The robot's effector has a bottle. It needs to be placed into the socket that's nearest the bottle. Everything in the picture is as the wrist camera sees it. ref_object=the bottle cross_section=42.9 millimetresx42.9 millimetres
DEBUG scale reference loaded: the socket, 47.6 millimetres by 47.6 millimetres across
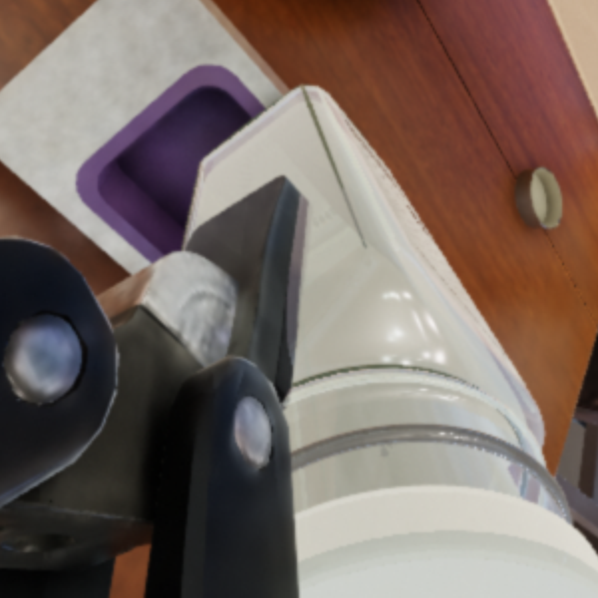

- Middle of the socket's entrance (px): (206, 188)
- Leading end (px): (296, 174)
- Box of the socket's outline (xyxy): [84, 73, 321, 289]
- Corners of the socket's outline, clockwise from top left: (84, 183), (211, 73), (321, 193), (201, 289)
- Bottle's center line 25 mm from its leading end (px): (306, 221)
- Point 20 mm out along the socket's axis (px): (202, 223)
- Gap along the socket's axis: 3.1 mm
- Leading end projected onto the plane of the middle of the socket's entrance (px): (295, 170)
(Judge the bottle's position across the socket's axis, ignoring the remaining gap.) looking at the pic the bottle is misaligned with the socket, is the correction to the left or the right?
to the left
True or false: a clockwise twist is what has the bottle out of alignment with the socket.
True
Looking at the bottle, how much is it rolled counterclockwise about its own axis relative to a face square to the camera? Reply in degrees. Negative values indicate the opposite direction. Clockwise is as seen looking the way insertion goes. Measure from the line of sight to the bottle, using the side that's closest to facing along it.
26
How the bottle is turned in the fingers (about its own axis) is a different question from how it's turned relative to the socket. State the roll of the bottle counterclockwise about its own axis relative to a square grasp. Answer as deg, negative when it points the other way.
0
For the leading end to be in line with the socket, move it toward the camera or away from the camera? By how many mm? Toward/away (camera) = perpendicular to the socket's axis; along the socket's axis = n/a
3.1 mm away
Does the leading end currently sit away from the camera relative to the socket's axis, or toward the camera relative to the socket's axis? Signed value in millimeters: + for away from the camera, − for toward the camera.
-3.1
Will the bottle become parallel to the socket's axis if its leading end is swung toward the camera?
No
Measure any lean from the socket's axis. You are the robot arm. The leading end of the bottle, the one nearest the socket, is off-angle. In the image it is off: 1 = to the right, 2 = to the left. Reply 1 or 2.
1
